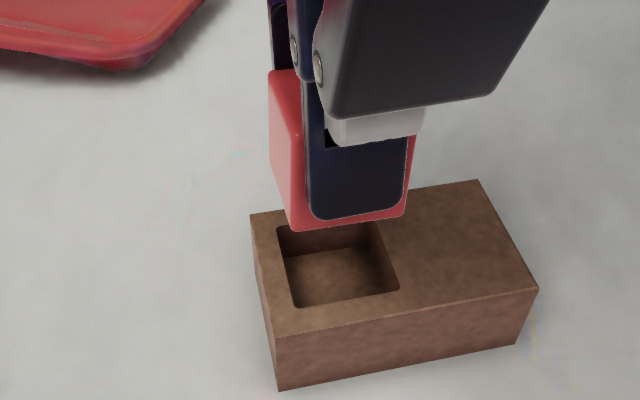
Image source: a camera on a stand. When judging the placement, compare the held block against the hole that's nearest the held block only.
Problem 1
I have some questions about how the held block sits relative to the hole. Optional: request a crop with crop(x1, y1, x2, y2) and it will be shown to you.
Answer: crop(160, 60, 460, 360)
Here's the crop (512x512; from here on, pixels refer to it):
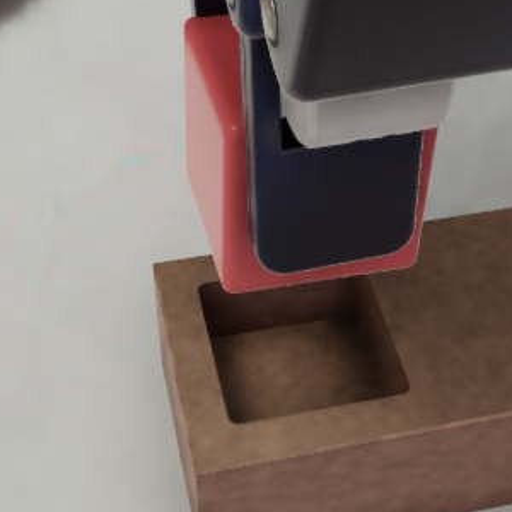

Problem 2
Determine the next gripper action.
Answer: Swing the held block's upper end 5 degrees to the near side, pivoting on its lower end. Shift the held block 1.5 mm right and 3.3 mm to the near side. Then slide it straight in.

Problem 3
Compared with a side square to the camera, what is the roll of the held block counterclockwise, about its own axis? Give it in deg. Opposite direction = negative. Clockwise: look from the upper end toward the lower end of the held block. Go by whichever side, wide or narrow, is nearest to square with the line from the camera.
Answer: 18
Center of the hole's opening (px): (300, 336)
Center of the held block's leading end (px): (296, 220)
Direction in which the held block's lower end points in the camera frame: [-0.04, 0.75, 0.66]
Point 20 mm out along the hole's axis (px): (304, 255)
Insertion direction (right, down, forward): [-0.02, 0.69, 0.72]
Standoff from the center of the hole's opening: 24.1 mm
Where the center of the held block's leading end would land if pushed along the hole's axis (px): (291, 320)
